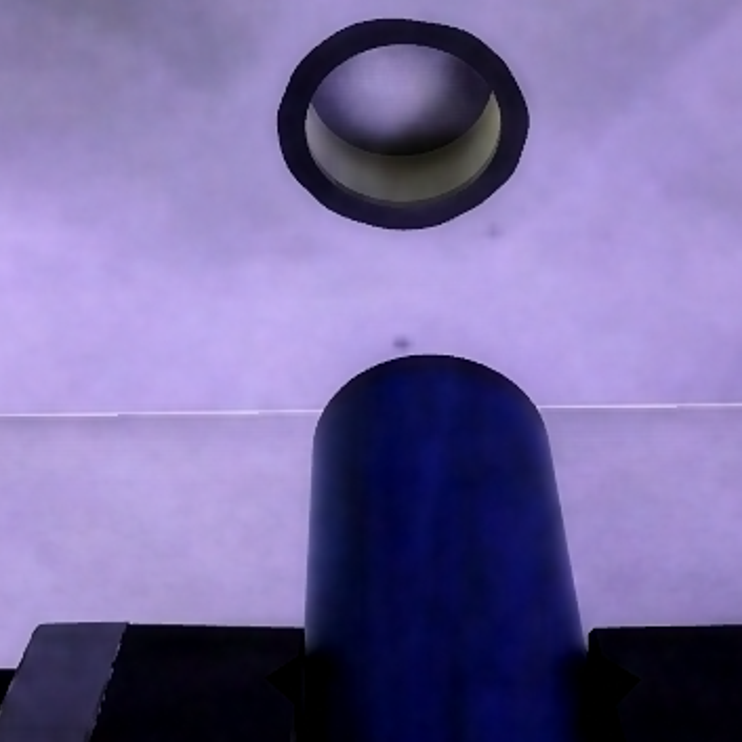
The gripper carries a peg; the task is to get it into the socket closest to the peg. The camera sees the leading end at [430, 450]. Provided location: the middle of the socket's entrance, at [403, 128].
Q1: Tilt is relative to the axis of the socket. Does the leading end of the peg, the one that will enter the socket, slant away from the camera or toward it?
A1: away
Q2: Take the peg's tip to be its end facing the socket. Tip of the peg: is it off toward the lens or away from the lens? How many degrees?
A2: Away from the lens, 7°
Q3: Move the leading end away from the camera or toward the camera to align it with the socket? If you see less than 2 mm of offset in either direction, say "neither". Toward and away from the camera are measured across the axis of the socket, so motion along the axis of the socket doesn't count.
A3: toward
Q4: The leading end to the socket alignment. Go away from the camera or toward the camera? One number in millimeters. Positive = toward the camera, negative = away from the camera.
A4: 3.0
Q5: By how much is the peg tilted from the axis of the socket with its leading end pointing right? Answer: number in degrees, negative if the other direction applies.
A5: 1
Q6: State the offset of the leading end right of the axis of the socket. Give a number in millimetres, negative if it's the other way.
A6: 0.4
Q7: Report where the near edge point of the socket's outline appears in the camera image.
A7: [397, 43]
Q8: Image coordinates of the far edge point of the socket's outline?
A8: [408, 208]
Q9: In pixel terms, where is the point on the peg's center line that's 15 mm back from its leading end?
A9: [439, 613]
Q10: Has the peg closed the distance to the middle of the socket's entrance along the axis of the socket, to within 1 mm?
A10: no
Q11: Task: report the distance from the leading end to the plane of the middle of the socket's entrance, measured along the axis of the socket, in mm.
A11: 34.9
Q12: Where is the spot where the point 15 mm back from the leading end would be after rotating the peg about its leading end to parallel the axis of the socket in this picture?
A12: [443, 637]
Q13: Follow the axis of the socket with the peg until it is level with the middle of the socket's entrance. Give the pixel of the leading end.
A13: [409, 155]
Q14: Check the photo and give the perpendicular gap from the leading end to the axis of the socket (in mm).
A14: 3.0
